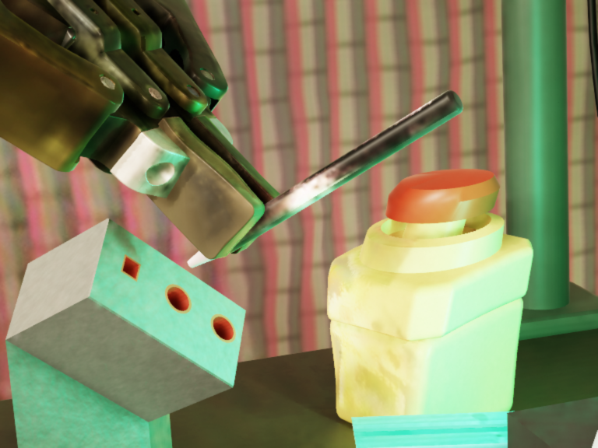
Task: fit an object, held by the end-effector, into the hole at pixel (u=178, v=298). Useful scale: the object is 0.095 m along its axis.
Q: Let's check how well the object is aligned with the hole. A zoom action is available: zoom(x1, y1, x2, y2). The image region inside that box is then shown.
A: zoom(100, 220, 220, 340)
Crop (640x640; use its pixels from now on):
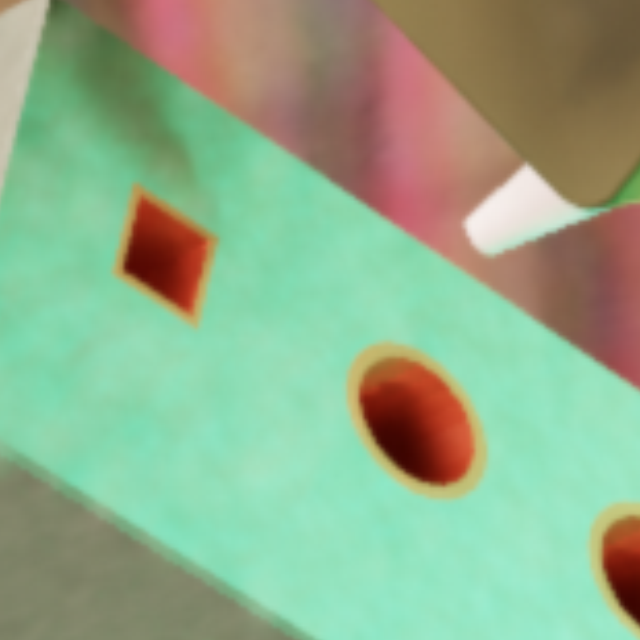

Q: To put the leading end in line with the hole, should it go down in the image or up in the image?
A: Down

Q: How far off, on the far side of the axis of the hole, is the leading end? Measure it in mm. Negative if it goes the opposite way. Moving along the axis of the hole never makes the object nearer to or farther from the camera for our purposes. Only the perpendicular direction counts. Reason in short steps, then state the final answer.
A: Leading end at (478, 237), hole at (417, 421)
Gap along the axis ≈ 12.8 mm
Pushed straight in, it lands at (325, 315)
Its miss has a component of 35.4 px towards the camera
Scale that way ≈ 11.95 px/mm
Offset = 35.4 / 11.95 = 3.0 mm
Answer: -3.0

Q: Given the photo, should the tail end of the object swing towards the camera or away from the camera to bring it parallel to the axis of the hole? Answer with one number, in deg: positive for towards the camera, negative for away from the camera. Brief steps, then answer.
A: If it were straight, the object would be seen about 49° from end-on
It's seen about 61° from end-on
Its tail end leans 61 - 49 = 12° away from the camera, so its leading end points towards the camera
Answer: 12

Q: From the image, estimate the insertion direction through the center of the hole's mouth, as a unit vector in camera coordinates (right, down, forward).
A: [-0.73, 0.36, 0.59]

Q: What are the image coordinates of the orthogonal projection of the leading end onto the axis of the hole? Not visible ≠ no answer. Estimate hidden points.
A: (571, 345)
